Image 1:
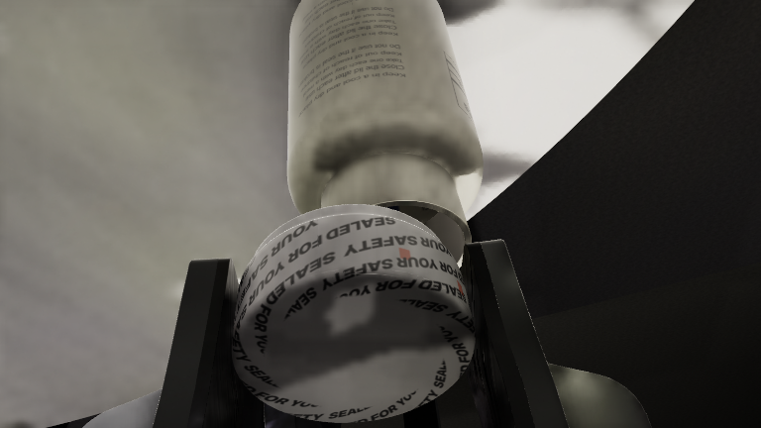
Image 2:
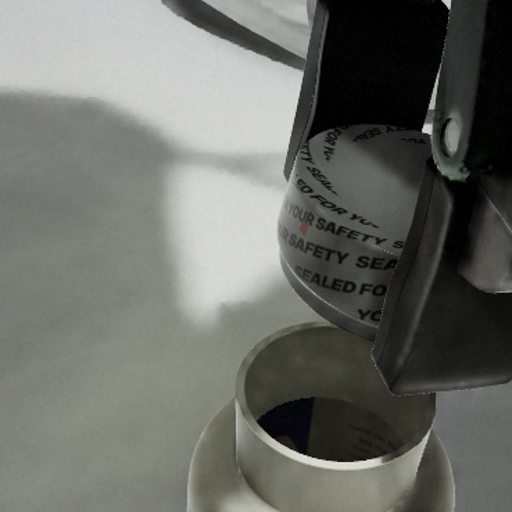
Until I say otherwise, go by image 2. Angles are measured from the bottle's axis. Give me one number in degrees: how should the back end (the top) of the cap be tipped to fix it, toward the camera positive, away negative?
+4°
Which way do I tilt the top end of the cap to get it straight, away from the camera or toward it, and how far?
Toward the camera, 4 degrees
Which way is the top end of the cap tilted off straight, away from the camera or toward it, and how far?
Away from the camera, 4 degrees
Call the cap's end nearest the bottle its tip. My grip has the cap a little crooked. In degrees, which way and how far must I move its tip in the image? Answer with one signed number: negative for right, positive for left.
-8°
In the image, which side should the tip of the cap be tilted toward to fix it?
Right
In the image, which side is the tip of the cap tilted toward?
Left
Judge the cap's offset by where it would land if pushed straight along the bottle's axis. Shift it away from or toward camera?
Toward
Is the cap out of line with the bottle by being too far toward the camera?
No
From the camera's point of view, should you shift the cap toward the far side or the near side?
The near side
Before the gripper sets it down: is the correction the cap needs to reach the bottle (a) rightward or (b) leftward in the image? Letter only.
b
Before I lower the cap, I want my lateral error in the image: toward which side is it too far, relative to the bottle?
The right.
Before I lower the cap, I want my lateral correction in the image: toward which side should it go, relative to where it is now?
The left.
